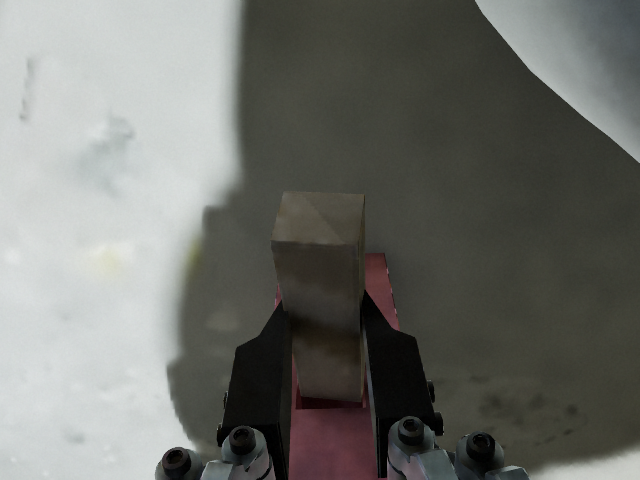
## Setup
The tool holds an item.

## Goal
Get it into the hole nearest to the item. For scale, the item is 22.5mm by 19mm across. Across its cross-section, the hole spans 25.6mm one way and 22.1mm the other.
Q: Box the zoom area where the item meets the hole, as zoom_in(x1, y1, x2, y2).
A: zoom_in(150, 120, 510, 480)
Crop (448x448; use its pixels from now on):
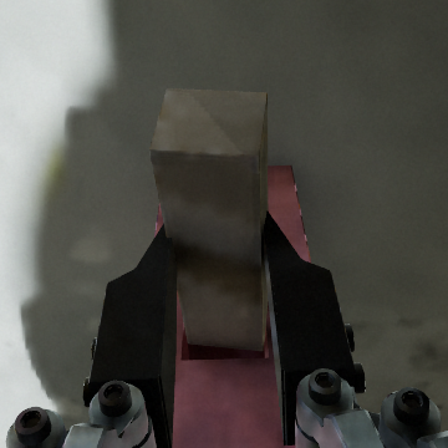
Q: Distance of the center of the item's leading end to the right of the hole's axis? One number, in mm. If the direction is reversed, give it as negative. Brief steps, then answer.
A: Leading end at (229, 318), hole at (224, 331)
Gap along the axis ≈ 4.4 mm
Pushed straight in, it lands at (229, 329)
Its miss has a component of 5.3 px to the right
Scale that way ≈ 3.26 px/mm
Offset = 5.3 / 3.26 = 1.6 mm
Answer: +1.6
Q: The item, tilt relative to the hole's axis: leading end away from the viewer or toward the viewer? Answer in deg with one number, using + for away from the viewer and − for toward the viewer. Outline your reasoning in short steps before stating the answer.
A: Leading end at (229, 318)
50 mm back along its center line: (219, 218)
If it were straight, that would be at (222, 177)
The difference has a component of 32.6 px toward the viewer
At about 2.1 px/mm, that's 32.6 / 2.1 = 15.5 mm
Its back end leans asin(15.5 / 50) = 18° that way, so its leading end points away from the viewer
Answer: +18
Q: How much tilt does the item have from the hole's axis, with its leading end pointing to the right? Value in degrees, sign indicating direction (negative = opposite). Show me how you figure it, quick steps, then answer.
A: Leading end at (229, 318)
50 mm back along its center line: (219, 218)
If it were straight, that would be at (222, 177)
The difference has a component of 4.8 px to the left
At about 3.89 px/mm, that's 4.8 / 3.89 = 1.2 mm
Its back end leans asin(1.2 / 50) = 1° that way, so its leading end points to the right
Answer: +1
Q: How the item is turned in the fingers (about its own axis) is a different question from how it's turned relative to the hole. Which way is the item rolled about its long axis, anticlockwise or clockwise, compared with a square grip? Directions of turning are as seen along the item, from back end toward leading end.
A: clockwise
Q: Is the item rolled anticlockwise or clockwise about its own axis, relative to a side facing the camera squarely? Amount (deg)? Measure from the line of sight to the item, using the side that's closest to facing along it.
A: clockwise, 12°
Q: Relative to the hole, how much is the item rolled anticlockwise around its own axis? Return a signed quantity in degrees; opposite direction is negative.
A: -9
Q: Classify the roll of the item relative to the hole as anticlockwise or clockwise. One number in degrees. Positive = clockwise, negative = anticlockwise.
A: +9
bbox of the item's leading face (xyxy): [187, 288, 268, 352]
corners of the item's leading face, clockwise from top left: (197, 288), (268, 294), (263, 352), (187, 344)
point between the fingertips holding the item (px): (218, 215)
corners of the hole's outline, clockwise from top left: (184, 307), (264, 305), (268, 357), (180, 360)
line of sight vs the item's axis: 29°
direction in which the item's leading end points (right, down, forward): [0.07, 0.69, 0.72]
